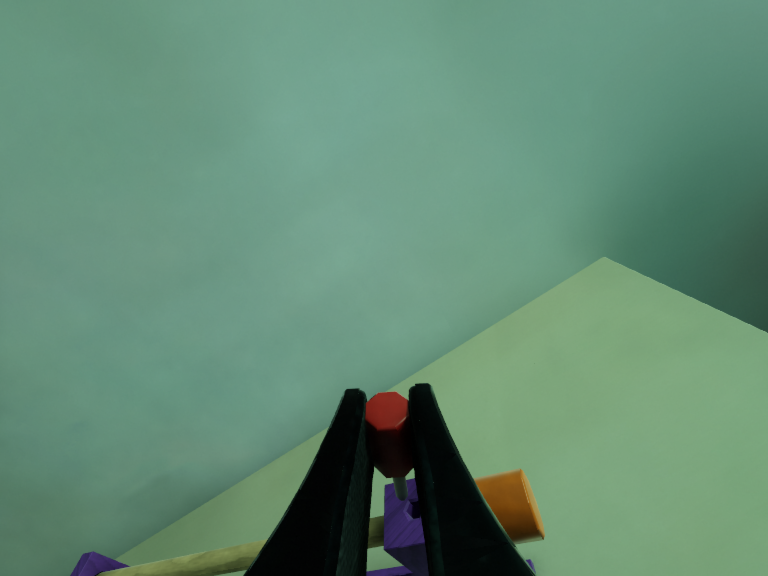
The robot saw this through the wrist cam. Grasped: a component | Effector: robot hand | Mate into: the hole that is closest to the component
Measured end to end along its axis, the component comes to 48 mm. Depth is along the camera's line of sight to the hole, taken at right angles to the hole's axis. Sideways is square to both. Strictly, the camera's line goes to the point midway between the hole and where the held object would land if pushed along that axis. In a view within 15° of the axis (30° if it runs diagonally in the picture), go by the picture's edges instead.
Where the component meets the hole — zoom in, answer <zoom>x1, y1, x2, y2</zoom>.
<zoom>350, 430, 460, 540</zoom>
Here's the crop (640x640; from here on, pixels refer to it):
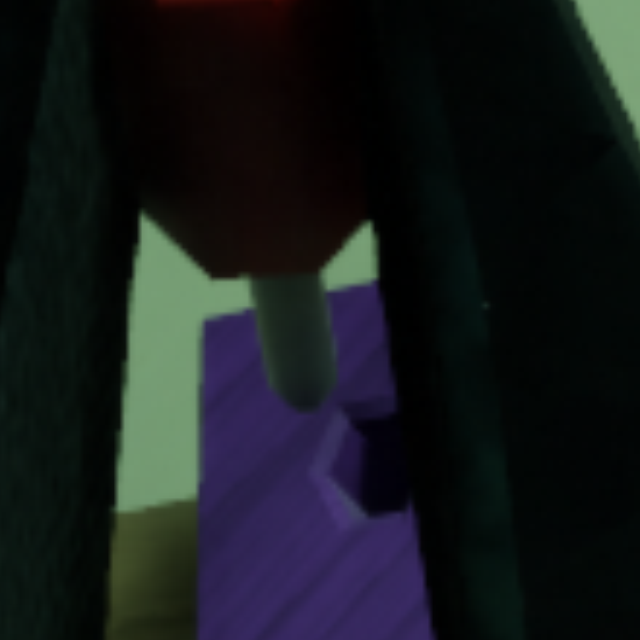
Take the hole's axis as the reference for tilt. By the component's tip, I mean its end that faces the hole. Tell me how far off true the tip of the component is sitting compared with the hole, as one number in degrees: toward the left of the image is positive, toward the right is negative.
16°
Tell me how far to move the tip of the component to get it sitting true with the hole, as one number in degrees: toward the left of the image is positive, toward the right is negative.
-16°
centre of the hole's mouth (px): [369, 460]
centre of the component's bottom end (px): [307, 396]
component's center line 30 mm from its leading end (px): [253, 99]
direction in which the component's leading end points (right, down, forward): [0.12, 0.83, 0.55]
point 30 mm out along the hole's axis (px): [145, 234]
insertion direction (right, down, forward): [0.45, 0.73, 0.52]
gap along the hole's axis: 9 mm
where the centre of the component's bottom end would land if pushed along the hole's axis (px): [372, 461]
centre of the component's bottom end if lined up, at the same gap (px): [304, 394]
